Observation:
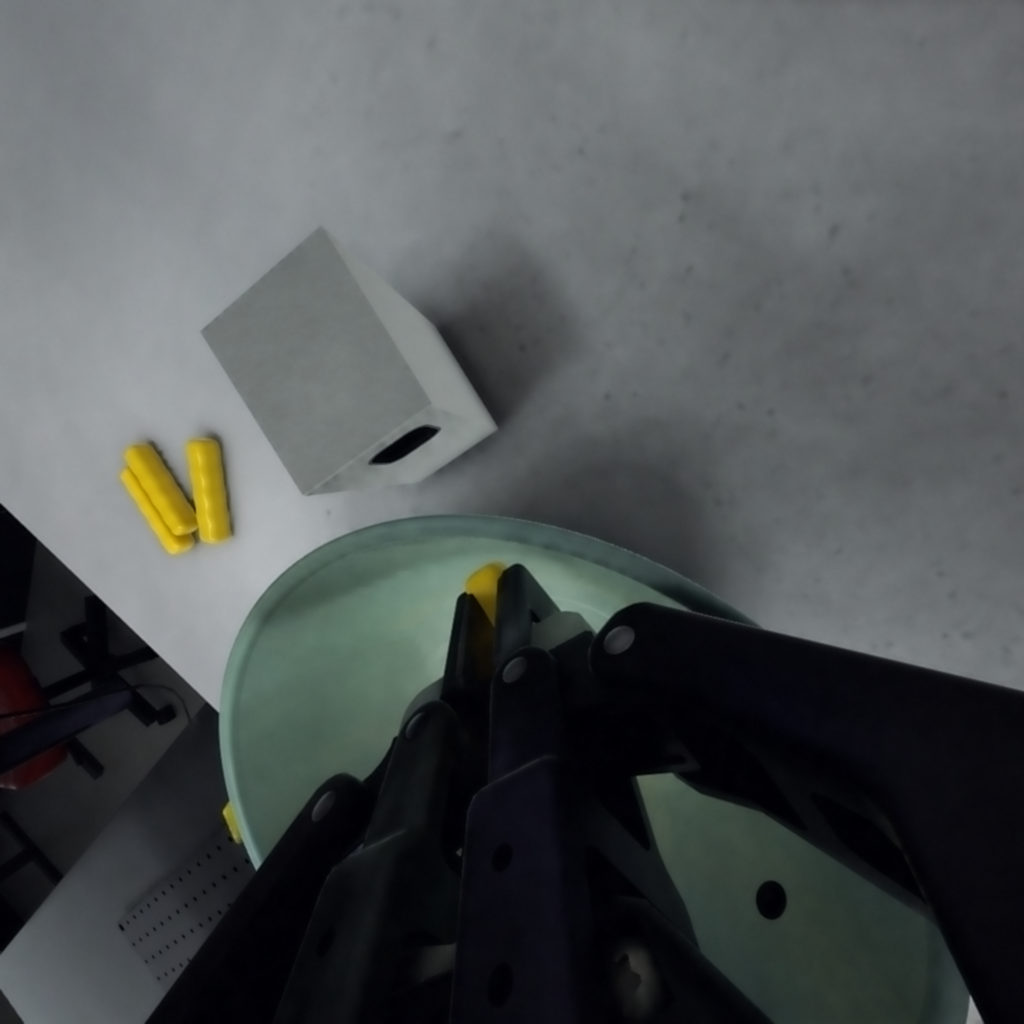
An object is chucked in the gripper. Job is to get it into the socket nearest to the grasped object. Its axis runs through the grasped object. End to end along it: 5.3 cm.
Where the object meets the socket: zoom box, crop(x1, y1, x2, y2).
crop(310, 330, 580, 600)
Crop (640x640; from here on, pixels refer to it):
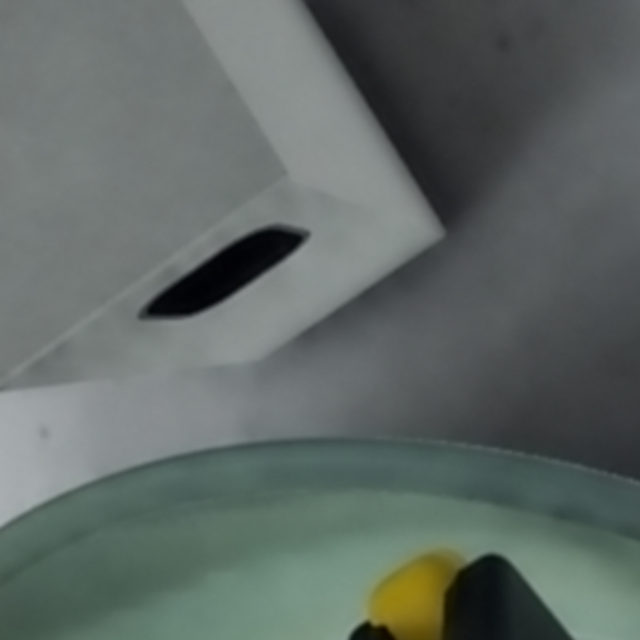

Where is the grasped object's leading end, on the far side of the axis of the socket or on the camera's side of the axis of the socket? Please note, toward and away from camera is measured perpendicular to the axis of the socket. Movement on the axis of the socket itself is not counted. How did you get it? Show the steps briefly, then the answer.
Leading end at (404, 565), socket at (227, 274)
Gap along the axis ≈ 37.9 mm
Pushed straight in, it lands at (226, 280)
Its miss has a component of 5.0 px away from the camera
Scale that way ≈ 2.2 px/mm
Offset = 5.0 / 2.2 = 2.3 mm
Answer: far side

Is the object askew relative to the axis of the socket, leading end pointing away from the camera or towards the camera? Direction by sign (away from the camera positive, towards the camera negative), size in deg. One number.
7

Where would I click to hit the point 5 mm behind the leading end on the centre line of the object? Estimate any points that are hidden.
(428, 603)

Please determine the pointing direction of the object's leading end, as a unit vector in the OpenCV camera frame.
[-0.56, -0.82, 0.11]

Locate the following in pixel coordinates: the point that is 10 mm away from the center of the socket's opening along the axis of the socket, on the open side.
(275, 351)

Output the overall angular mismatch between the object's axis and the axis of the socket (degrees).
7 degrees
